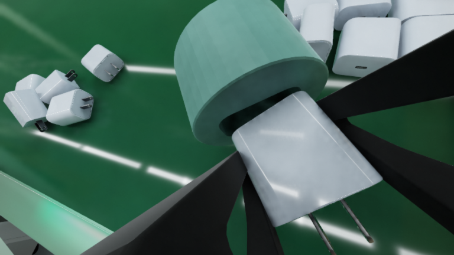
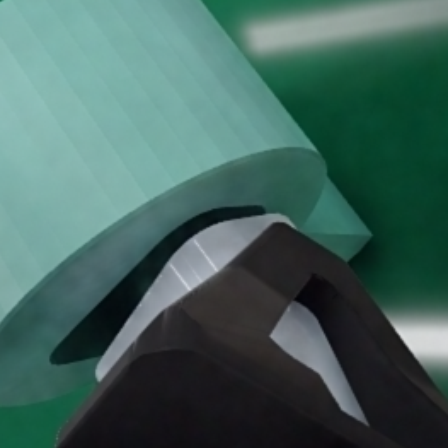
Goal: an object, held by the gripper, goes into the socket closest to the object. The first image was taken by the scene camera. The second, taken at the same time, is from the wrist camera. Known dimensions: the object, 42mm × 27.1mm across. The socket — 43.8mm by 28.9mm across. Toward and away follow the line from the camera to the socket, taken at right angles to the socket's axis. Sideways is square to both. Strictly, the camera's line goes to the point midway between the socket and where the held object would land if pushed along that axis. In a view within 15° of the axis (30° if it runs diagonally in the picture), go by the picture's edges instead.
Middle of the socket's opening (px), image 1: [260, 115]
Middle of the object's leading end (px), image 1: [269, 121]
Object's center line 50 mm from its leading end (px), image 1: [336, 223]
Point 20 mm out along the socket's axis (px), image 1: [277, 149]
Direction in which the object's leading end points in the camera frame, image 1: [-0.37, -0.79, 0.49]
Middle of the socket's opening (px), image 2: [158, 286]
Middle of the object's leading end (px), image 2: [188, 296]
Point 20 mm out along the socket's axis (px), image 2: [222, 383]
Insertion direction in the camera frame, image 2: [-0.53, -0.75, 0.39]
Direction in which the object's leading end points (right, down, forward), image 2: [-0.52, -0.70, 0.48]
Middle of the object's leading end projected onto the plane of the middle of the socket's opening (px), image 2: [174, 275]
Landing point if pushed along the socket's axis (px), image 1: [265, 113]
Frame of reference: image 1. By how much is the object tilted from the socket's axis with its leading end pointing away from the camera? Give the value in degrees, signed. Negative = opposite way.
4
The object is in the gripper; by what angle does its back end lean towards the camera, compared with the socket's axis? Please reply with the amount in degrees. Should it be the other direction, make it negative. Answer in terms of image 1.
4
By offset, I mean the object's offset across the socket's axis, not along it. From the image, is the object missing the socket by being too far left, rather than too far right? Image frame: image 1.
No
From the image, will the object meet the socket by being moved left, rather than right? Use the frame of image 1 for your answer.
Yes
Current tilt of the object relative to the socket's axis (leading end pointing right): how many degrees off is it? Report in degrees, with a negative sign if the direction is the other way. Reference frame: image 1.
-5
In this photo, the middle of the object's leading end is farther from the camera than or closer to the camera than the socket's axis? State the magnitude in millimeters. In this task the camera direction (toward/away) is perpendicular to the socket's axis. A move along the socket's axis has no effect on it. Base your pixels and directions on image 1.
Farther, 1.7 mm
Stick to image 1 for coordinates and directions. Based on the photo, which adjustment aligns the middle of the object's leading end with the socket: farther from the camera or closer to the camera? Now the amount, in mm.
Closer, 1.7 mm
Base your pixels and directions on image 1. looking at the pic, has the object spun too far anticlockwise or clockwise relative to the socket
anticlockwise
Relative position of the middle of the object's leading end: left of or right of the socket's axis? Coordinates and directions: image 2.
Right
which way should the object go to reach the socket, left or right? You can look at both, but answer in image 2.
left
